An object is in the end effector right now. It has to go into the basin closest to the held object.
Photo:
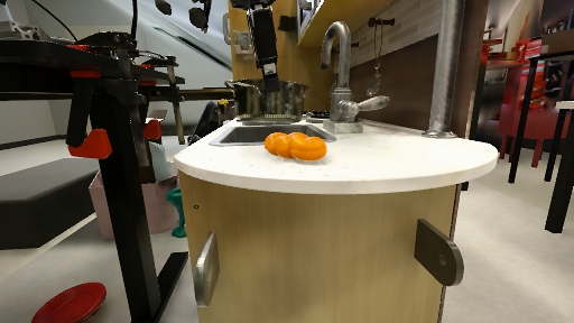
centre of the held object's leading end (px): (268, 122)
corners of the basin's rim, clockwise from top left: (217, 143), (236, 126), (306, 124), (329, 139)
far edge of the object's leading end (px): (268, 122)
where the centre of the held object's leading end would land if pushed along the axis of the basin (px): (269, 133)
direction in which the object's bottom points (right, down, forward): [-0.04, 0.99, 0.12]
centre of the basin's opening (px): (272, 131)
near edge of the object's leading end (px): (268, 121)
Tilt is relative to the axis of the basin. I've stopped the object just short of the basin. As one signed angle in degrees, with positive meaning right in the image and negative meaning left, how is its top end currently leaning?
4.2°
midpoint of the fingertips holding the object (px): (273, 92)
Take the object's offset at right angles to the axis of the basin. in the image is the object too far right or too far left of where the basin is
too far left
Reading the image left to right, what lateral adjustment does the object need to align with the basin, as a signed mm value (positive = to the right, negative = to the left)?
+6.3 mm
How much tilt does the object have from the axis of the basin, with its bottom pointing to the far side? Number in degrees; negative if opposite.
-6.4
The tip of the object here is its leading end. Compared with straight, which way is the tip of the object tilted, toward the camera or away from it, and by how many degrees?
Toward the camera, 6.4°
